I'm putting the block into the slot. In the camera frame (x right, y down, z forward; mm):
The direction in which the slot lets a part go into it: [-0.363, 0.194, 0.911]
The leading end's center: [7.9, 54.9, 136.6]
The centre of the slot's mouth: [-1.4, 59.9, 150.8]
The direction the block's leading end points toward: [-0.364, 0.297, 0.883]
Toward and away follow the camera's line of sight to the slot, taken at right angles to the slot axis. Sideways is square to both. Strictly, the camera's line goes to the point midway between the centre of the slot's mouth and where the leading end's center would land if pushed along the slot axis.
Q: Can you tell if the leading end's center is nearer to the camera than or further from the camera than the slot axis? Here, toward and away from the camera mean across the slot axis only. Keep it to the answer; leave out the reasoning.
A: Further
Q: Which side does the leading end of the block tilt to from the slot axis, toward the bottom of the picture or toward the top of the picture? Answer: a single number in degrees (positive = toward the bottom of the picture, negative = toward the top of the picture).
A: 6
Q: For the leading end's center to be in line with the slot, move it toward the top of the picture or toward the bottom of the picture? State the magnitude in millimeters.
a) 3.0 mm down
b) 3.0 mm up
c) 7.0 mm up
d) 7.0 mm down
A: a
